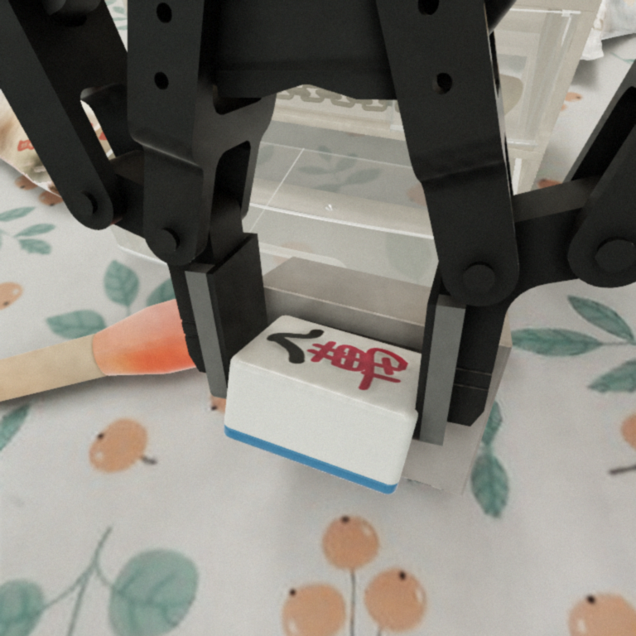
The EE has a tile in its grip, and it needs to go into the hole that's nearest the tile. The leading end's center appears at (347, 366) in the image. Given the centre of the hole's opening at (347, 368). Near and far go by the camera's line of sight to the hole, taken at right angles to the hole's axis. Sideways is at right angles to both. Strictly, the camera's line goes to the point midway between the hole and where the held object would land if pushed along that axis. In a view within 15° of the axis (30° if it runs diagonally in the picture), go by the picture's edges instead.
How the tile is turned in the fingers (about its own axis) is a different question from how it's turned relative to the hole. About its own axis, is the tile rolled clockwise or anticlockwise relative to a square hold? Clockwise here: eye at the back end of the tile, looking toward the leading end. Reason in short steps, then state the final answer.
Across its leading end, its midline runs from (278, 345) to (422, 389)
Square in the fingers, that would run from (277, 354) to (424, 380)
So it's rolled about 7° clockwise
Final answer: Clockwise
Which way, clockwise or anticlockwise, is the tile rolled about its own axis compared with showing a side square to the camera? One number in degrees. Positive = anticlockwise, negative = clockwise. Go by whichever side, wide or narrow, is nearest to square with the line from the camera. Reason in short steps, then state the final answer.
Across its leading end, its midline runs from (278, 345) to (422, 389)
Square to the camera, that would run from (284, 327) to (413, 407)
So it's rolled about 17° anticlockwise
Final answer: 17
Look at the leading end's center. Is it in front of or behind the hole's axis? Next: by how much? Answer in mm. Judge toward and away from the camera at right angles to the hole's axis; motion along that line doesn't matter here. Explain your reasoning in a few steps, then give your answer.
Leading end at (347, 366), hole at (347, 368)
Gap along the axis ≈ 2.0 mm
Pushed straight in, it lands at (349, 363)
Its miss has a component of 4.8 px toward the viewer
Scale that way ≈ 3.04 px/mm
Offset = 4.8 / 3.04 = 1.6 mm
Final answer: In front, 1.6 mm
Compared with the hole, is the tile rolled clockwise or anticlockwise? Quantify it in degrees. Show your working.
Across its leading end, its midline runs from (278, 345) to (422, 389)
Matched to the hole, that would run from (277, 347) to (422, 387)
So it's rolled about 1° clockwise
Final answer: Clockwise, 1 deg
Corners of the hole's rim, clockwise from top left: (280, 313), (434, 353), (415, 423), (272, 381)
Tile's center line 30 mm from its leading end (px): (312, 423)
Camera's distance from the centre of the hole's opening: 13.6 cm
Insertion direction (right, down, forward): [0.31, -0.34, 0.89]
